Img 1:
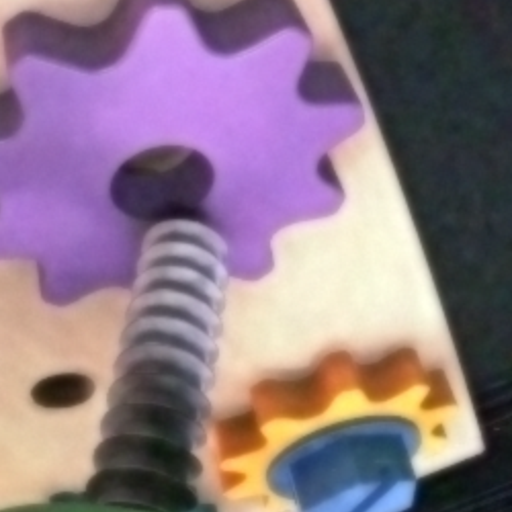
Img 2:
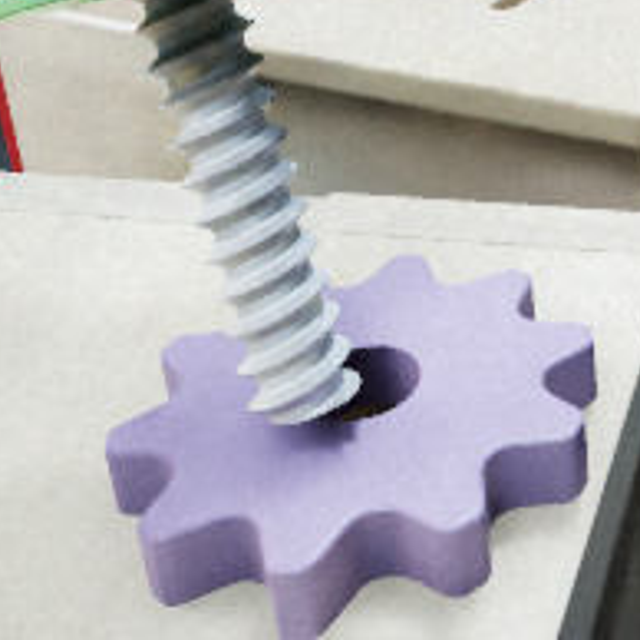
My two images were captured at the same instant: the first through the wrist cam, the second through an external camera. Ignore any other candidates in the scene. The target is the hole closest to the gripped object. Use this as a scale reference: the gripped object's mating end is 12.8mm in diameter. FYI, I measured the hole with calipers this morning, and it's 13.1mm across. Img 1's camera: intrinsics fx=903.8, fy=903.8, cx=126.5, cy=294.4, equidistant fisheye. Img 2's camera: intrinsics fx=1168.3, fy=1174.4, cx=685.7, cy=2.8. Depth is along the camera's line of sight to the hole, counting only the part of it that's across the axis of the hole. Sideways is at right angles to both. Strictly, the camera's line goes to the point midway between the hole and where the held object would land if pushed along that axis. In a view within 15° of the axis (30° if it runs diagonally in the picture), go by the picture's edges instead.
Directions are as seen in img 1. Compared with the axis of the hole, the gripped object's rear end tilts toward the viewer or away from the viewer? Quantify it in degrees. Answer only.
8° toward

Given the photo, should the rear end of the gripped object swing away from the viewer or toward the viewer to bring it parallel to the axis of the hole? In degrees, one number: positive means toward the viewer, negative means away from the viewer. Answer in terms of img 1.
-8

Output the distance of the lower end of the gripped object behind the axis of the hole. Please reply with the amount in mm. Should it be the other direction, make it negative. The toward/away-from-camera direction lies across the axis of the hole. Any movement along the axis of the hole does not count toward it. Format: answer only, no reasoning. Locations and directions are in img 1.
8

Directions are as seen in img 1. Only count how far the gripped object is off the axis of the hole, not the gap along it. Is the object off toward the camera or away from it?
away

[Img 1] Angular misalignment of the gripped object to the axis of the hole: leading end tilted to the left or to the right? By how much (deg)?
18° right

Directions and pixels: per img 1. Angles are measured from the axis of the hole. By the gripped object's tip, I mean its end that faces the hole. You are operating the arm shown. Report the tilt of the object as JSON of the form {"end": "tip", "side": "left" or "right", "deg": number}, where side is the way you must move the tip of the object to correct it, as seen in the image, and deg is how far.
{"end": "tip", "side": "left", "deg": 18}

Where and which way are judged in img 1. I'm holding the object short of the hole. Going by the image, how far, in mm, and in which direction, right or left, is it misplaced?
1 mm, right

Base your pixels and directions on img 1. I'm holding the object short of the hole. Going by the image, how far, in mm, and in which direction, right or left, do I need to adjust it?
1 mm, left
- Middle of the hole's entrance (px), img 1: (162, 185)
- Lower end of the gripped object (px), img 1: (184, 246)
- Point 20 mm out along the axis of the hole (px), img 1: (196, 312)
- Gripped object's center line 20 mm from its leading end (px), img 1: (162, 369)
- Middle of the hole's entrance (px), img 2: (361, 381)
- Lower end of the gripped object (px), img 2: (312, 401)
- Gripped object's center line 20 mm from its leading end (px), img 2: (258, 222)
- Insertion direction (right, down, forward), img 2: [0.02, 0.94, 0.34]
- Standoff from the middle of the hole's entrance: 4 mm
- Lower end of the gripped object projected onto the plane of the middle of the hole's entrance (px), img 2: (316, 429)
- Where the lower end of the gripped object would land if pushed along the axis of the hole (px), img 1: (179, 225)

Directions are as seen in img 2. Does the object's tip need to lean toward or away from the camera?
It needs to lean away from the camera.
